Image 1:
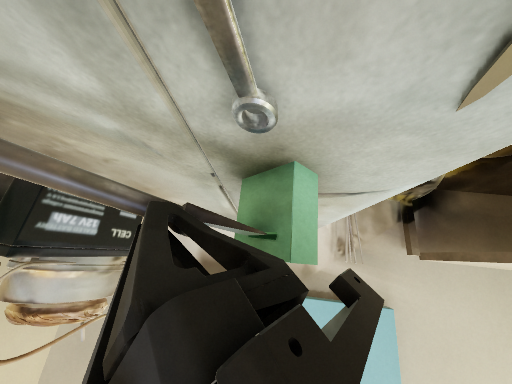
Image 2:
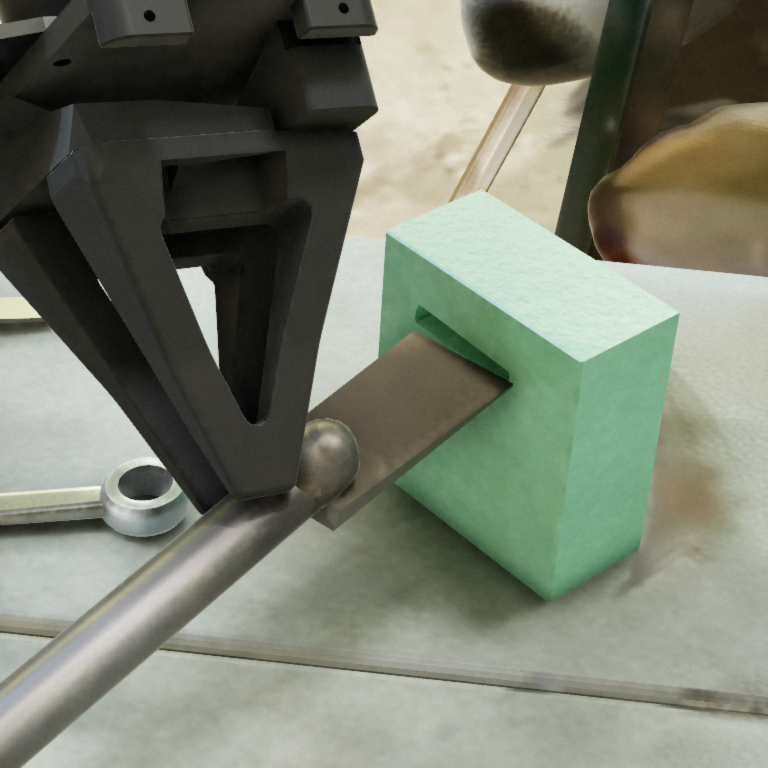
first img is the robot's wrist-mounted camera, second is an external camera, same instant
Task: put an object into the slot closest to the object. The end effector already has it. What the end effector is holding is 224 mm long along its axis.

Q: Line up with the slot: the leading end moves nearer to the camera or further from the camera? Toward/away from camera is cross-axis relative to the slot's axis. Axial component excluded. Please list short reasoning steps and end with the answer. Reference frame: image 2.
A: Image 2: leading end at [462, 357], slot at [461, 344]
Image 1: leading end at [255, 234], slot at [261, 235]
Let g be the gap along the axis, d the offset away from image 2's camera, and s the offset downward in image 2
s ≈ 3.1 mm
In image 2 it looks 1.2 mm out along the axis: 0.81 g + 0.58 d = 1.2
In image 1 it looks 5.0 mm out along the axis: 0.74 g - 0.41 d + 0.54 s = 5.0
Solving: g = 3.2 mm, d = -2.4 mm
=> Further

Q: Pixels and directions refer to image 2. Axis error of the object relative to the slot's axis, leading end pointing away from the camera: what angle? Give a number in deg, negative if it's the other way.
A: 1

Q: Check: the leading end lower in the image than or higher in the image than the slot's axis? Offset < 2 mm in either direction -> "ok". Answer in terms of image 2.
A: Lower

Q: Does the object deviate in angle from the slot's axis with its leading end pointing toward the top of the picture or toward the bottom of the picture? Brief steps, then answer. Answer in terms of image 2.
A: Leading end at [462, 357]
50 mm back along its center line: [323, 473]
If it were straight, that would be at [300, 436]
The difference has a component of 43.0 px toward the bottom of the picture
At about 4.43 px/mm, that's 43.0 / 4.43 = 9.7 mm
Its back end leans asin(9.7 / 50) = 11° that way, so its leading end points toward the top of the picture
=> Up
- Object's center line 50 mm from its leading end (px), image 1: [195, 214]
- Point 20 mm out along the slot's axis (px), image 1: [241, 232]
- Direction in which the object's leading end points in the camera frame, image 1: [0.82, 0.37, 0.45]
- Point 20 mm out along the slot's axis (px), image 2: [399, 373]
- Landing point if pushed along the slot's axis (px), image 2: [472, 353]
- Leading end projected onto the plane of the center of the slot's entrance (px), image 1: [258, 235]
